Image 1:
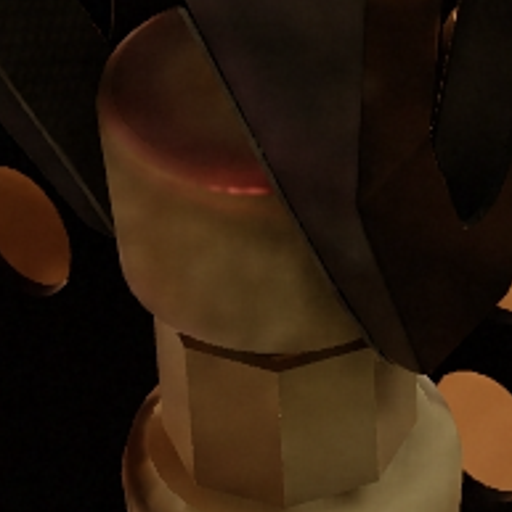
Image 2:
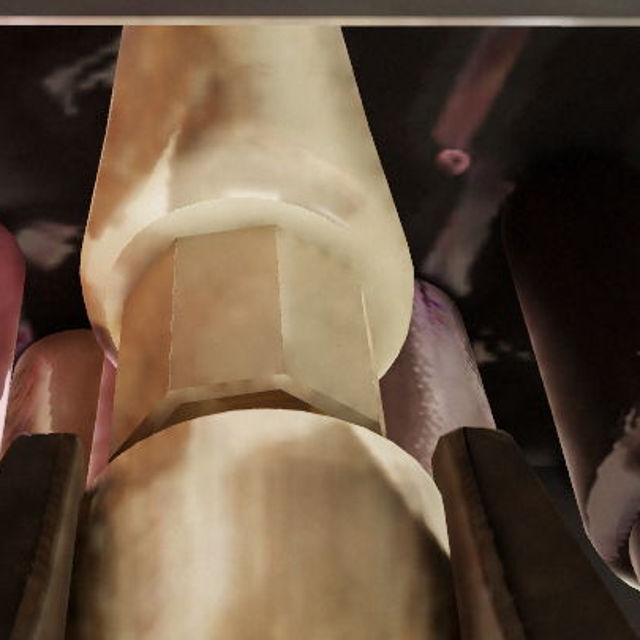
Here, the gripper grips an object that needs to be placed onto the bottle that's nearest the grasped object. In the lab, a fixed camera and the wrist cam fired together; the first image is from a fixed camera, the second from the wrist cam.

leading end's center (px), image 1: (282, 254)
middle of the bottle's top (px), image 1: (282, 285)
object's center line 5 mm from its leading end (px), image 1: (278, 211)
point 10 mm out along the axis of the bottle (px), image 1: (277, 197)
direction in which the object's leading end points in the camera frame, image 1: [0.09, 0.72, 0.69]
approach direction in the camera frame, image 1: [0.06, 0.75, 0.66]
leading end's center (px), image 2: (258, 528)
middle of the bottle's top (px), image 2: (253, 483)
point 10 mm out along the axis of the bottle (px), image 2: (257, 608)
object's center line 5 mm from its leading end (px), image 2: (260, 594)
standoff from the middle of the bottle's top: 4 mm
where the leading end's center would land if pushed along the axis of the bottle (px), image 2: (257, 483)
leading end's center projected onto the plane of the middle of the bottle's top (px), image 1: (284, 287)
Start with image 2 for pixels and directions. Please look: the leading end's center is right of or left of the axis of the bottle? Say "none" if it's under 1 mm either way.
none
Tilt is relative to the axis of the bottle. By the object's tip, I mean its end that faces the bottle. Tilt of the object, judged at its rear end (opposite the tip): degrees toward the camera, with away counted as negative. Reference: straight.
-3°
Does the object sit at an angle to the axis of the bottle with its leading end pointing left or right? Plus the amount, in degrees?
0 degrees
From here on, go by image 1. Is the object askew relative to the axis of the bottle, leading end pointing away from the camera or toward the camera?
away
